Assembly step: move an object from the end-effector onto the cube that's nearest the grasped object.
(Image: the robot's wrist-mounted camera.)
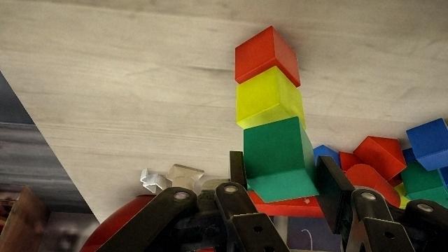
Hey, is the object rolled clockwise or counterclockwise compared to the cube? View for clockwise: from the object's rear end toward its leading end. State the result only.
Clockwise
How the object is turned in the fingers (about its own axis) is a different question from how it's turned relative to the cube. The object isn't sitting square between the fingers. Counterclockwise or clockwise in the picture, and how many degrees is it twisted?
Counterclockwise, 28.3°
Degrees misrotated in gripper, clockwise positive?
-28.3°
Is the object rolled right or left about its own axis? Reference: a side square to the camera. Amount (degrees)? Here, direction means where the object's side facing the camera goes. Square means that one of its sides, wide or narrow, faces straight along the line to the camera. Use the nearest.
Left, 15.6°
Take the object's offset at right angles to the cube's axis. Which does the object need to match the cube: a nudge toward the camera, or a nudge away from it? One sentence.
It needs a nudge away from the camera.
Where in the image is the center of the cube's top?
(271, 127)
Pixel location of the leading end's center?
(278, 137)
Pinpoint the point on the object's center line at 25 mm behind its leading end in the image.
(282, 180)
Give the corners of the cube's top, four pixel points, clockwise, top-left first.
(235, 123), (279, 103), (307, 130), (265, 146)
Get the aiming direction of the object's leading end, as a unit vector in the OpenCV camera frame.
[0.03, -0.81, 0.59]
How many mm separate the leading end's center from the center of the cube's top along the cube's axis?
11.5 mm
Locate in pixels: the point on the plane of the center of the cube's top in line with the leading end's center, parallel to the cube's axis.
(277, 120)
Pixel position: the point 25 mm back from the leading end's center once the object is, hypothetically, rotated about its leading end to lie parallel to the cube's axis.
(282, 180)
